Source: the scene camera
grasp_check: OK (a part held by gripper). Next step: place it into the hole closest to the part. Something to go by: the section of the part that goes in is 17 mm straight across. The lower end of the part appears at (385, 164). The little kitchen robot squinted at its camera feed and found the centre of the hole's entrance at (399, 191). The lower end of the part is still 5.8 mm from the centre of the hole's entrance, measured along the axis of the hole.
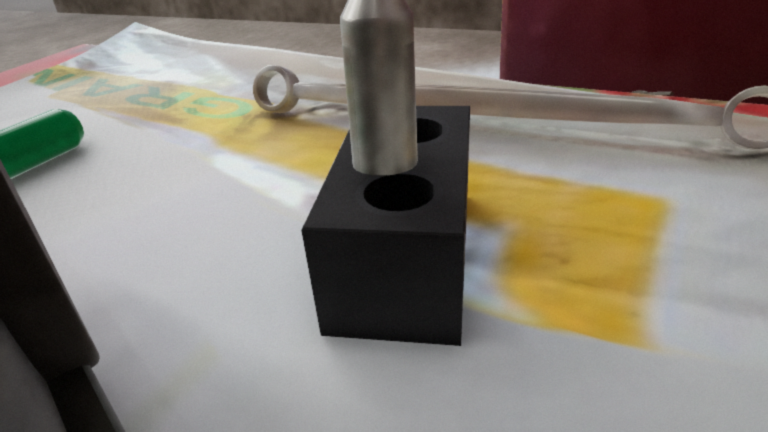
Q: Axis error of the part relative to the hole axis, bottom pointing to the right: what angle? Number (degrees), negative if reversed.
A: -1

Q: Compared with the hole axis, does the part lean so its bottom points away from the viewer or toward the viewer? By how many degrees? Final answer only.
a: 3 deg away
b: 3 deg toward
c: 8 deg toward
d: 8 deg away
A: c

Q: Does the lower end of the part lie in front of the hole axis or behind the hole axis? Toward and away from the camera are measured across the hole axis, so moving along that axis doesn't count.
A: behind

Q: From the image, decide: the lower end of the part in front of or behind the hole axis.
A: behind

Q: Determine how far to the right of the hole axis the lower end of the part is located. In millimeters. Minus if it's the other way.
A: -3

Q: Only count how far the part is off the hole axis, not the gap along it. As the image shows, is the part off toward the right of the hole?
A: No
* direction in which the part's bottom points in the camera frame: [0.04, 0.89, 0.45]
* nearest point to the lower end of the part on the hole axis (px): (398, 172)
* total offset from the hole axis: 6 mm
